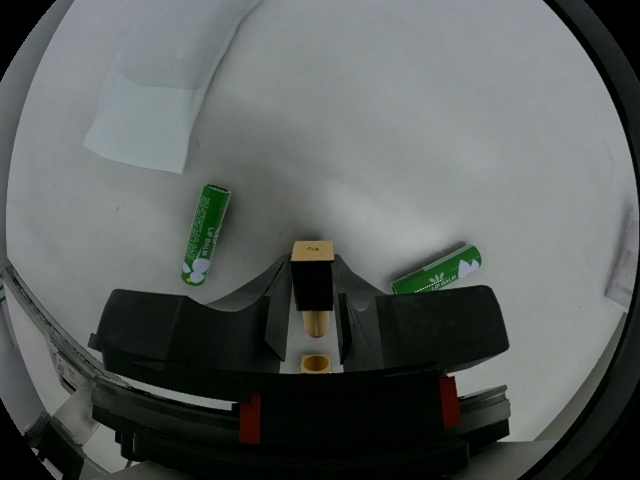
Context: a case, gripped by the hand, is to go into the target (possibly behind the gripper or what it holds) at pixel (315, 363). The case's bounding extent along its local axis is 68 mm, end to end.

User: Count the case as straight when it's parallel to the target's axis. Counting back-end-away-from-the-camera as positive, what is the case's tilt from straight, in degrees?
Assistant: -15 degrees

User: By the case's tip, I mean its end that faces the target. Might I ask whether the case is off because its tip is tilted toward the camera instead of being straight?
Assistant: No

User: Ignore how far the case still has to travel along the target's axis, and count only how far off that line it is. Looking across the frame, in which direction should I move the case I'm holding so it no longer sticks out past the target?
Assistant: To the left.

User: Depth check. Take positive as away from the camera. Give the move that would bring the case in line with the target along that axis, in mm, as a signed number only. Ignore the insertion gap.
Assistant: -2.9

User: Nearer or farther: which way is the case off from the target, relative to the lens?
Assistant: Farther
